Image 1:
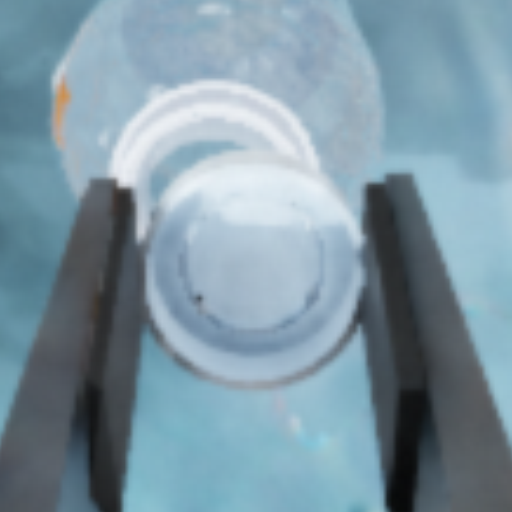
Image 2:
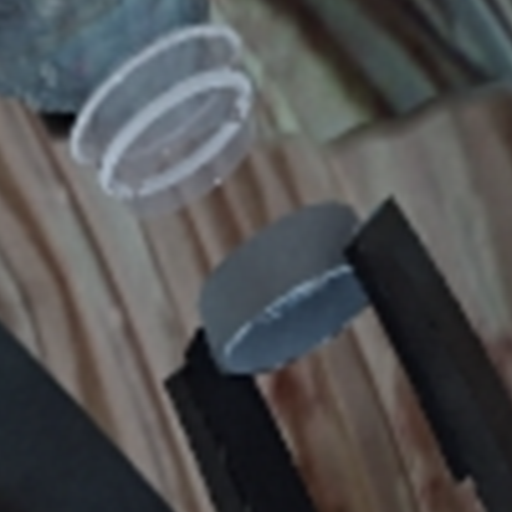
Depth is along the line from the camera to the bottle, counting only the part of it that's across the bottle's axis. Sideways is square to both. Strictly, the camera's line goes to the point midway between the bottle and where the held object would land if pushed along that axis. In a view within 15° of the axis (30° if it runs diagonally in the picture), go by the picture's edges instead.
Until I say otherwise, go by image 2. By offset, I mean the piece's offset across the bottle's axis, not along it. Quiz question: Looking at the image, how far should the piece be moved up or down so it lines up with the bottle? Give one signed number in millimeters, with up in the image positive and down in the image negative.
-7 mm
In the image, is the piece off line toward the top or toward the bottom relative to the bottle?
Toward the top
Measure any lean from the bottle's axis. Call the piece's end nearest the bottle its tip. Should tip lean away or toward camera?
toward
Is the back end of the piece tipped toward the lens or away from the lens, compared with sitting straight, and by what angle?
Toward the lens, 5°
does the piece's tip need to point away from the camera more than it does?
no
